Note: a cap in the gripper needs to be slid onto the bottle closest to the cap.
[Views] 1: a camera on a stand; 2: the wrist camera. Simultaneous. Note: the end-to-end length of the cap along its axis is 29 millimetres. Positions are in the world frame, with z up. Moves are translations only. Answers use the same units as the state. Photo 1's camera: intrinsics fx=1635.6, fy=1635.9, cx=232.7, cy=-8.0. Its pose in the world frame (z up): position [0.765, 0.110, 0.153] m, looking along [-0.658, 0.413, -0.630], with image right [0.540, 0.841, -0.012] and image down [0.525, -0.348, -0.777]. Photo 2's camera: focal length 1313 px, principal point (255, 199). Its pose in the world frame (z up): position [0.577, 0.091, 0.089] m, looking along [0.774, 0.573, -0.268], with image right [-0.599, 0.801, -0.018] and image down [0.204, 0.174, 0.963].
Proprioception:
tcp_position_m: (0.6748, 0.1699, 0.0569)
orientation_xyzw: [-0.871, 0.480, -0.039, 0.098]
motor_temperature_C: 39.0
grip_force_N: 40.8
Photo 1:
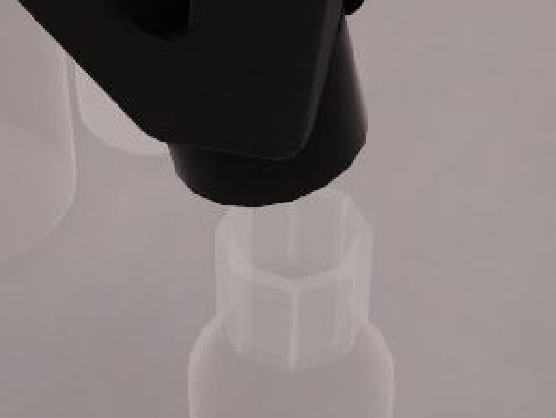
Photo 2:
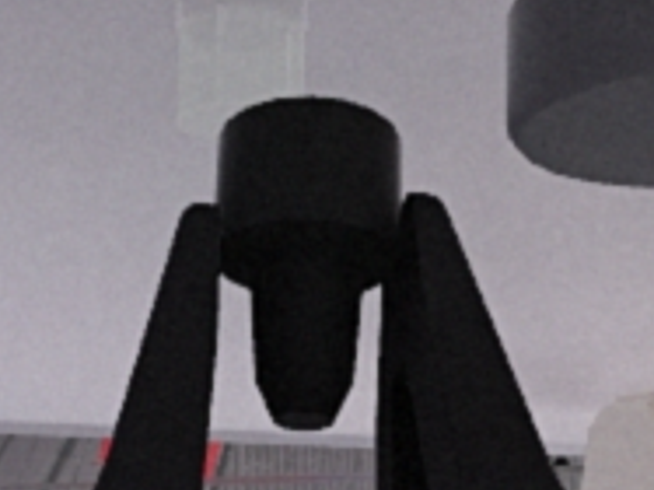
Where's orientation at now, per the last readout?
[-0.871, 0.480, -0.039, 0.098]

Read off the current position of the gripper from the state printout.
(0.6748, 0.1699, 0.0569)

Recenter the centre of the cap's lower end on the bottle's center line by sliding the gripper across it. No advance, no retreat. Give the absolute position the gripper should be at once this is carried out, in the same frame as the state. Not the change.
(0.6829, 0.1672, 0.0569)
